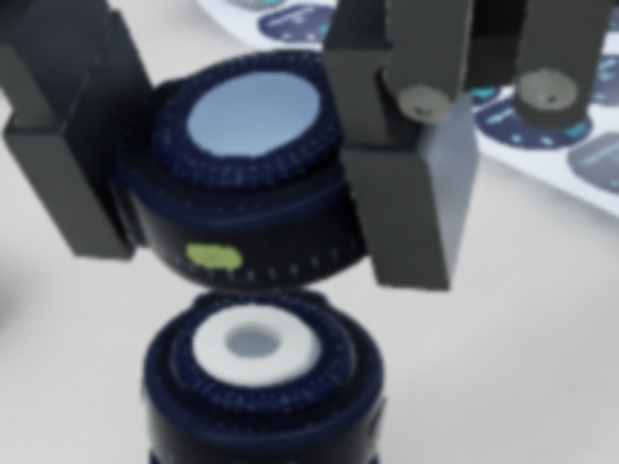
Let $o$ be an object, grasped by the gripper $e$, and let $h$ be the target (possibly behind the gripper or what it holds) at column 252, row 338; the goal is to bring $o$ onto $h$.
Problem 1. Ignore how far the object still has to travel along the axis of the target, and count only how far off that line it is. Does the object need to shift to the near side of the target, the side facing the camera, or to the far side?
far

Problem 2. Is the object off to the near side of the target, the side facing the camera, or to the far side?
near

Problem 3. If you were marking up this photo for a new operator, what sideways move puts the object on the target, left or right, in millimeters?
Left, 2 mm

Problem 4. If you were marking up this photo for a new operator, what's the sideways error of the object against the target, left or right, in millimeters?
Right, 2 mm

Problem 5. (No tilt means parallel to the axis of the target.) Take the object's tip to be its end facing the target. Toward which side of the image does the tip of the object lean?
Right

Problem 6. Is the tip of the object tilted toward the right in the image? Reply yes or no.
yes

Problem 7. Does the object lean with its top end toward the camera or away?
toward

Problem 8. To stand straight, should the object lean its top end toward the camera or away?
away

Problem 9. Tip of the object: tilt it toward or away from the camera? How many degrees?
Toward, 9°
